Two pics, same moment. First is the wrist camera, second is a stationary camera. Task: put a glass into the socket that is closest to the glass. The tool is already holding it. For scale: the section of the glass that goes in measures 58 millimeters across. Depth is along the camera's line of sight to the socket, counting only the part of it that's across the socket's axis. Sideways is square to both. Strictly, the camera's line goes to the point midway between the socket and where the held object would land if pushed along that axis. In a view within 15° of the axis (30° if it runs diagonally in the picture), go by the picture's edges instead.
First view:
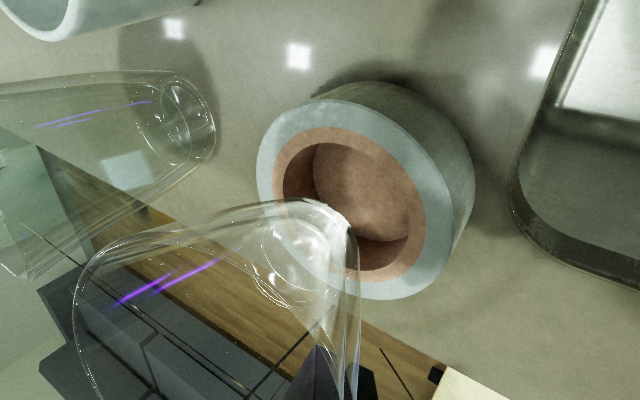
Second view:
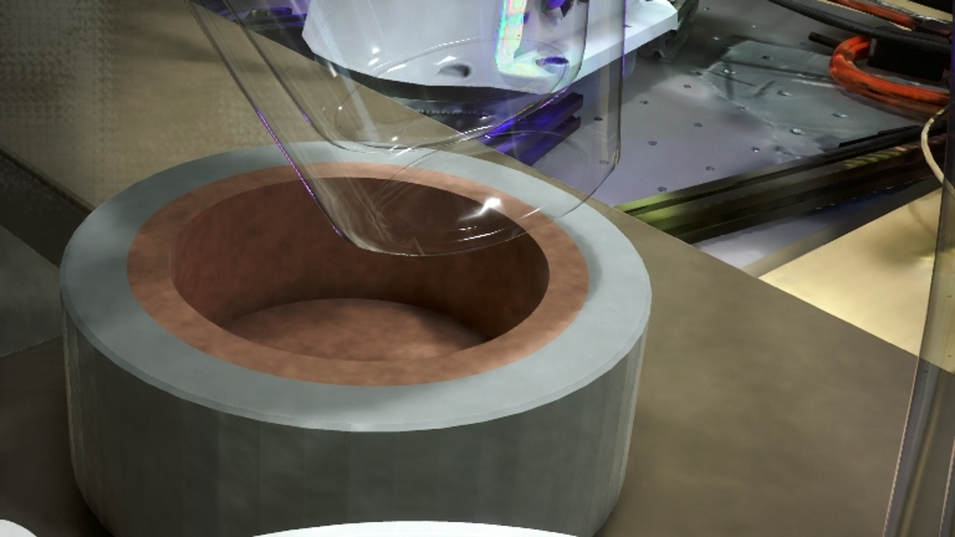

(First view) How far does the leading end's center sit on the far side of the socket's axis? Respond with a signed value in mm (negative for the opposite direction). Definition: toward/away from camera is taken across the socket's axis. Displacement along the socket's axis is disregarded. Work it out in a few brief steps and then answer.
The first view: leading end at (306, 247), socket at (339, 211)
The second view: leading end at (476, 187), socket at (361, 259)
Let g be the gap along the axis, d the offset away from the first view's camera, and s the offset downward in the first view
s ≈ 1.2 mm
In the first view it looks 21.1 mm out along the axis: 0.68 g + 0.73 d = 21.1
In the second view it looks 17.6 mm across the axis (right is positive): 0.98 d - 0.17 s = 17.6
Solving: g = 11.5 mm, d = 18.2 mm
Answer: 18.2
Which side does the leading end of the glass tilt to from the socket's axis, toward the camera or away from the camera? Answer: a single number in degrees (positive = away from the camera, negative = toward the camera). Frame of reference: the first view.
18
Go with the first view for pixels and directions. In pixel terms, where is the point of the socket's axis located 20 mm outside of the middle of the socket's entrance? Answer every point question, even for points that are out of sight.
(313, 236)
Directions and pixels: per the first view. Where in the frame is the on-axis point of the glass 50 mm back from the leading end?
(248, 318)
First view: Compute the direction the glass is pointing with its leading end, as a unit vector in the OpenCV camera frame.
[0.32, -0.31, 0.90]
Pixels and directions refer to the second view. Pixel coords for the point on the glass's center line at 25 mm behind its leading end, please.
(437, 41)
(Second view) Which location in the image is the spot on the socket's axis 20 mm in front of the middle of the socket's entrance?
(366, 143)
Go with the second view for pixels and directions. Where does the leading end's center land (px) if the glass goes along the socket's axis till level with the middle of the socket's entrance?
(471, 251)
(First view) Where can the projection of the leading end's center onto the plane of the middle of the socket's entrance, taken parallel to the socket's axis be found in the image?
(320, 233)
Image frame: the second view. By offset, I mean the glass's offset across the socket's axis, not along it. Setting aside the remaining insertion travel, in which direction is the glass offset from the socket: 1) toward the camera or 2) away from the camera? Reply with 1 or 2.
2
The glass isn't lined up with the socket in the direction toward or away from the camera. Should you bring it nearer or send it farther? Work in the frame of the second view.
Nearer
